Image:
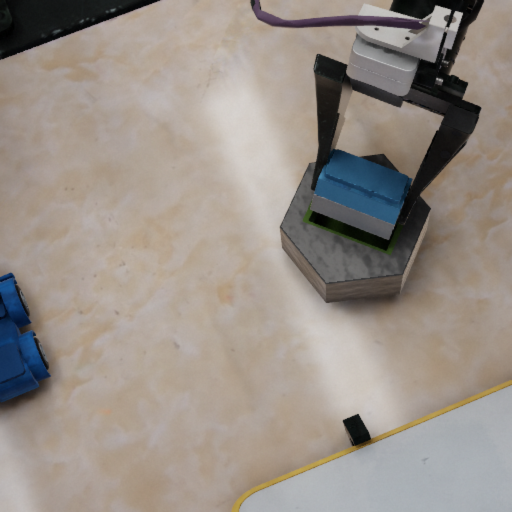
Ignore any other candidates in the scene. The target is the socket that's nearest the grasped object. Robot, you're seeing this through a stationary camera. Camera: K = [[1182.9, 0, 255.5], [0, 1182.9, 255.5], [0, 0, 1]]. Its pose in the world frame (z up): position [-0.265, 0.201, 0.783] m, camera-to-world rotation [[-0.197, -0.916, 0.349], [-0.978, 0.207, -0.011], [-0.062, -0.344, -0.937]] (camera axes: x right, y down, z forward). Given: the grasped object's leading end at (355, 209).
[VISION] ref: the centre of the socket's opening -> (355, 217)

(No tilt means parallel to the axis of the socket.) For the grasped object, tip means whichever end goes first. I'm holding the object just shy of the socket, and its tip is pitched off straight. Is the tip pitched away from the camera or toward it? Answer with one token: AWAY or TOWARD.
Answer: TOWARD
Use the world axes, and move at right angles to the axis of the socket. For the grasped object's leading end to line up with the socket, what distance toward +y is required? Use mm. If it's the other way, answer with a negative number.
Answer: 0.5
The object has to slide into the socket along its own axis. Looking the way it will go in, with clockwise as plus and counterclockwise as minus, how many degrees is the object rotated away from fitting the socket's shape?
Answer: -2°
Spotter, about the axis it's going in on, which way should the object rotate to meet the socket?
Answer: Clockwise
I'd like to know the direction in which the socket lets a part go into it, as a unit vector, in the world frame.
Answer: [0.00, 0.00, -1.00]
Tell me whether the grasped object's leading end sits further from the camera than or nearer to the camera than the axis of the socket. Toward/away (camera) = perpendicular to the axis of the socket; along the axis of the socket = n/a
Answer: further
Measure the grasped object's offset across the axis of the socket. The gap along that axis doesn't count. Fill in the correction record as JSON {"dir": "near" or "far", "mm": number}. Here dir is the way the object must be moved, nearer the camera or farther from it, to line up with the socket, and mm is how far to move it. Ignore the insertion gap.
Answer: {"dir": "near", "mm": 1.6}
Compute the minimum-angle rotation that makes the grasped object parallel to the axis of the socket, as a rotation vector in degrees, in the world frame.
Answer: [-14, -12, 0]
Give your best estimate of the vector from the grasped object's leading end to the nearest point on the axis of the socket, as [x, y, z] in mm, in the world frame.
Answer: [-1.5, 0.5, 0.0]
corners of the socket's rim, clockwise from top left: (324, 184), (402, 214), (386, 250), (308, 220)
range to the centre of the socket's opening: 91.0 cm
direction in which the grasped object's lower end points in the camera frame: [-0.13, 0.57, 0.81]
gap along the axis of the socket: 11.6 mm
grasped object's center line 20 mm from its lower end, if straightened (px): (356, 199)
